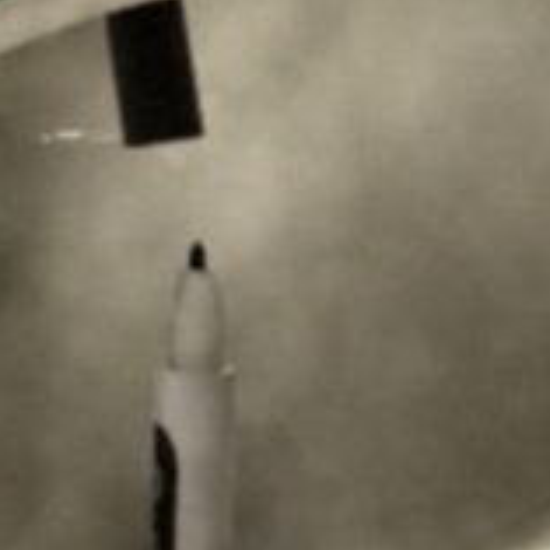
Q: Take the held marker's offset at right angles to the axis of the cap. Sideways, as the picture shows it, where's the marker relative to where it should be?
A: Too far right
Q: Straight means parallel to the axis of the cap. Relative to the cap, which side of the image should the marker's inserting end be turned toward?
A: Left
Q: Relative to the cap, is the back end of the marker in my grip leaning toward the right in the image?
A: No
